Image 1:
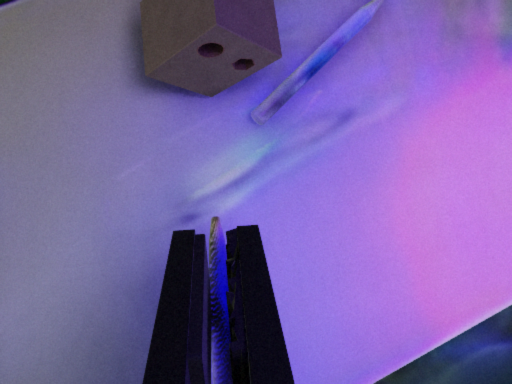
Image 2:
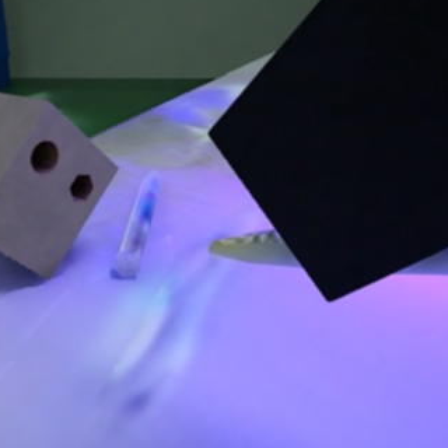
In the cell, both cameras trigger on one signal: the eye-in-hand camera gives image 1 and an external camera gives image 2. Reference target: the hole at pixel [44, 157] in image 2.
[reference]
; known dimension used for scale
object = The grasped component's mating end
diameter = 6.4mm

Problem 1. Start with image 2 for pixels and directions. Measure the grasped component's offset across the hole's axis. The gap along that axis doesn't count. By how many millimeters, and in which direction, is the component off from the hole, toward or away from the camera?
2.0 mm toward the camera
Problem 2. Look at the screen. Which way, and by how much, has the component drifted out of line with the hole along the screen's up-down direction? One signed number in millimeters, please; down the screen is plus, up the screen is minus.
+6.7 mm
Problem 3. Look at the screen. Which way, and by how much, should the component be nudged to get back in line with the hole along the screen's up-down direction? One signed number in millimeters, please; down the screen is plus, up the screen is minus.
-6.7 mm
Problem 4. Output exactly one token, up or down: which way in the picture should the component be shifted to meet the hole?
up
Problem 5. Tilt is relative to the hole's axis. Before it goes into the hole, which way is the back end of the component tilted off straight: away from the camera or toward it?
The back end is tilted 12° toward the camera.
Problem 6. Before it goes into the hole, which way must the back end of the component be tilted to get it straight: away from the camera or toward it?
The back end must be tilted 12° away from the camera.
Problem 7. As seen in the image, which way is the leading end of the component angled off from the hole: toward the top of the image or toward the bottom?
bottom
